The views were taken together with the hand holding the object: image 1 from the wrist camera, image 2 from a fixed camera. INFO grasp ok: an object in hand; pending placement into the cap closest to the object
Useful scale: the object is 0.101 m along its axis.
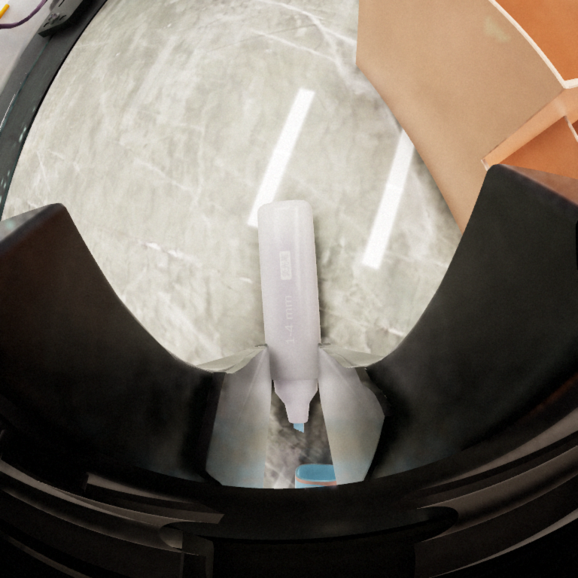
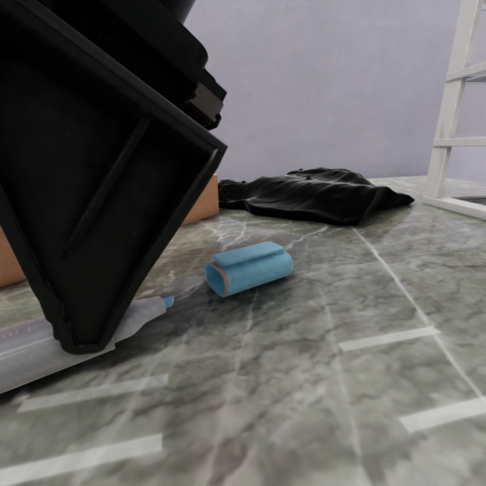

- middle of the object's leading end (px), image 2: [174, 298]
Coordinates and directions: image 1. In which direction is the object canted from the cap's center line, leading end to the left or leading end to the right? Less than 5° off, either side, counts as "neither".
neither
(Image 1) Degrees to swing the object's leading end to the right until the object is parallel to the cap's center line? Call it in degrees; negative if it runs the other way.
-3.5
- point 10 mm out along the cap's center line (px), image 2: [196, 284]
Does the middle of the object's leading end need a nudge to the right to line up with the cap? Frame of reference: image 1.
yes
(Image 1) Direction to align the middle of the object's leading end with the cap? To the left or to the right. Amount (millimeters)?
right, 9 mm
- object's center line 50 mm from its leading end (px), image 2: [37, 345]
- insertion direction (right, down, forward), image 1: [0.00, 1.00, 0.03]
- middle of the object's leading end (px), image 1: [301, 431]
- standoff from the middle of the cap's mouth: 24 mm
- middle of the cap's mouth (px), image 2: [214, 279]
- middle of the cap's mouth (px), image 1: [319, 472]
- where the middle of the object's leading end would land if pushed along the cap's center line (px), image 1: [300, 472]
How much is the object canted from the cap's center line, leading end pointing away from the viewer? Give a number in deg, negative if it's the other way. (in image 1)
-0.1
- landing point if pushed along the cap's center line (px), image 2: [222, 283]
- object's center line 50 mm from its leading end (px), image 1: [294, 324]
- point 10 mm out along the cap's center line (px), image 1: [319, 456]
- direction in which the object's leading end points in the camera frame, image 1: [0.07, 1.00, 0.02]
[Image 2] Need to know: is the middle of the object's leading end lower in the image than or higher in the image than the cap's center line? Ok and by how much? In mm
lower, 3 mm
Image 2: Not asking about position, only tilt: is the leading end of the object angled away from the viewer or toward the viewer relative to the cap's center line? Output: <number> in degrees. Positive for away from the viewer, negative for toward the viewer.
3.1
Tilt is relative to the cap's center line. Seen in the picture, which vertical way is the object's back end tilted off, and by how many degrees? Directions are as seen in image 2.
Down, 1.6°
